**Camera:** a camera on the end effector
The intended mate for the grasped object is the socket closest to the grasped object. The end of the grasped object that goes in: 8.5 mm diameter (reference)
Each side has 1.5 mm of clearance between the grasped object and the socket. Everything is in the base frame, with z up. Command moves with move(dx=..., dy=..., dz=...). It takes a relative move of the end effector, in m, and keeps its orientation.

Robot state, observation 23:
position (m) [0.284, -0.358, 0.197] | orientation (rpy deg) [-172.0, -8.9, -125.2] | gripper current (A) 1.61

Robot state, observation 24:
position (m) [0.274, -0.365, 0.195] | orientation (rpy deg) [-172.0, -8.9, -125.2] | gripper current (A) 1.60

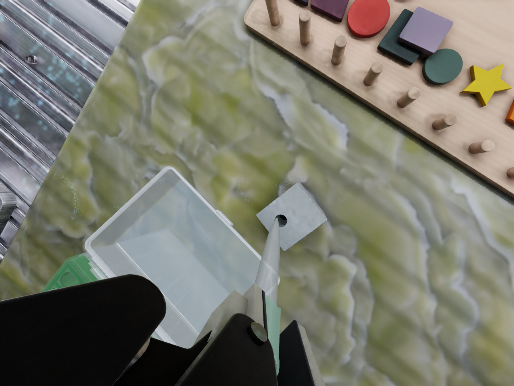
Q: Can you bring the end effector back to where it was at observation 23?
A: move(dx=0.010, dy=0.007, dz=0.002)

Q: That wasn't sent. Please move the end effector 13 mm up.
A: move(dx=0.000, dy=0.000, dz=0.013)
